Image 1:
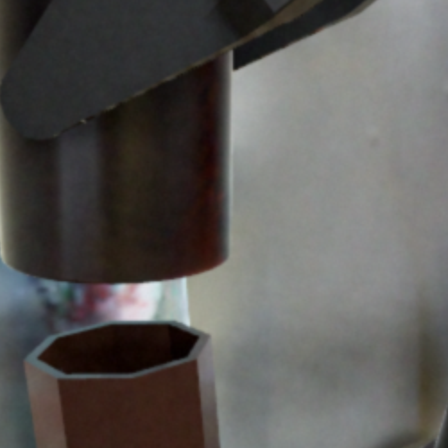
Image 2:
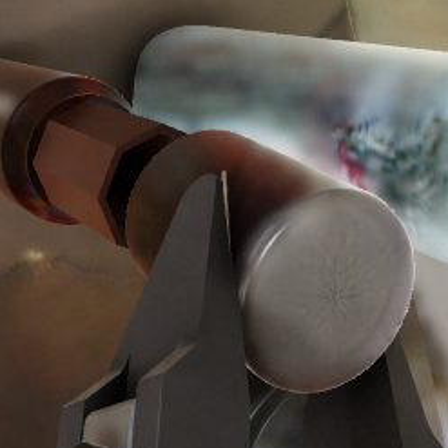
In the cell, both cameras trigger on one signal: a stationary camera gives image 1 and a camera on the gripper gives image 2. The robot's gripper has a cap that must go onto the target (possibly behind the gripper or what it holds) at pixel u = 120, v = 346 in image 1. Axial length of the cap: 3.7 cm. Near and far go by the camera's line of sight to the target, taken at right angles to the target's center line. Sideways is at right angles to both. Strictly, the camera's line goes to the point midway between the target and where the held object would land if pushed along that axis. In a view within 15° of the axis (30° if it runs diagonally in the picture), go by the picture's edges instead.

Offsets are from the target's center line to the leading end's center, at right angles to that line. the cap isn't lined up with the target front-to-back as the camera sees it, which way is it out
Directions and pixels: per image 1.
back, away from the camera

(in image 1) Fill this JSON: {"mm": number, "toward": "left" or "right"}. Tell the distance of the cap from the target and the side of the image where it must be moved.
{"mm": 1.3, "toward": "left"}

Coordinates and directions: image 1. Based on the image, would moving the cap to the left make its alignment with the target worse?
No

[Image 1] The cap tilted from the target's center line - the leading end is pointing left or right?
left

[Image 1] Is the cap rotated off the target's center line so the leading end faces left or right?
left

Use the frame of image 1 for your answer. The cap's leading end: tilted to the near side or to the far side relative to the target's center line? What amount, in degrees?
far side, 2°
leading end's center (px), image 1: (120, 253)
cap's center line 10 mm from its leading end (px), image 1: (116, 178)
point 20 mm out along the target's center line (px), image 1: (103, 199)
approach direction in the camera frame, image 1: [0.00, 0.94, 0.34]
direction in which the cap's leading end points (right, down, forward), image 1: [-0.06, 0.94, 0.34]
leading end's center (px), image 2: (205, 214)
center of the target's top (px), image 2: (162, 191)
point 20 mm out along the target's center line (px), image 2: (218, 218)
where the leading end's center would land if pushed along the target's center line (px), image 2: (172, 199)
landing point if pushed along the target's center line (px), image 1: (129, 340)
